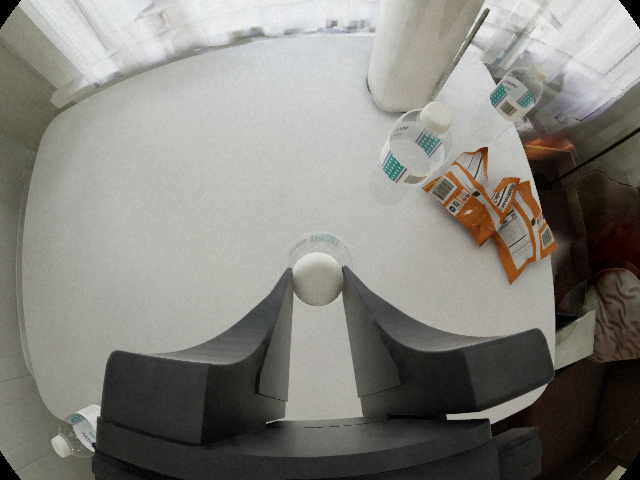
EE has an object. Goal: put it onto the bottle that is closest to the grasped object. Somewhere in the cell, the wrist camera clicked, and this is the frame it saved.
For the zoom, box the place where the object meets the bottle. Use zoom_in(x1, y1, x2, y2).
zoom_in(260, 220, 370, 330)
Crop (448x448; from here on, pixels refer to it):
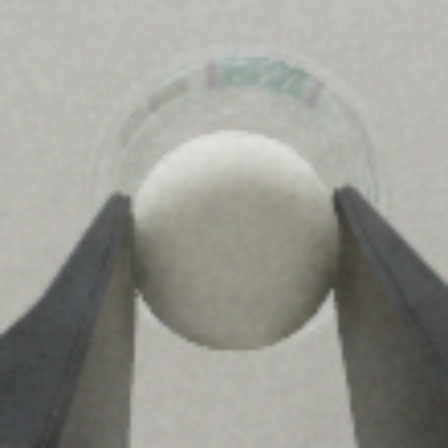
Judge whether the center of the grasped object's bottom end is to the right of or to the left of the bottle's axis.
left
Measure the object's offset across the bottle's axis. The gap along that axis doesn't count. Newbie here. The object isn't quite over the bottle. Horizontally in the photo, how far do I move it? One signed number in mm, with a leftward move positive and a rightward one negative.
-1.7 mm
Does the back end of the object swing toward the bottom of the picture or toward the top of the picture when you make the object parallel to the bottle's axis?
up
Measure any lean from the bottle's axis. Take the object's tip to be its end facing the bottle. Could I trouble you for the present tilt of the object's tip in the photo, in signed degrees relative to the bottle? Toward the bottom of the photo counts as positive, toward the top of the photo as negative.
-16.1°
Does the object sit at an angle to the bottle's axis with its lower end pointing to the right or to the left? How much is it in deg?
2.1° left
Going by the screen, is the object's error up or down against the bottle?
The error is down on the screen.
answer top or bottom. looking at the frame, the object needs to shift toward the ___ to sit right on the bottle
top
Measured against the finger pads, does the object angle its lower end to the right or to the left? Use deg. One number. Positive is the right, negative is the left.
-0.2
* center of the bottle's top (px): [243, 179]
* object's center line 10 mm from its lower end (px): [235, 252]
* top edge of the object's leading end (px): [234, 131]
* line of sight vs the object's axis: 15.1°
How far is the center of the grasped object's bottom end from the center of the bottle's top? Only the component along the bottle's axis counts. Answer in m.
Unclear when looking along the axis: about 0.0200 to 0.0390 m. A side view would help.
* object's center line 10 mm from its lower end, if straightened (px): [232, 230]
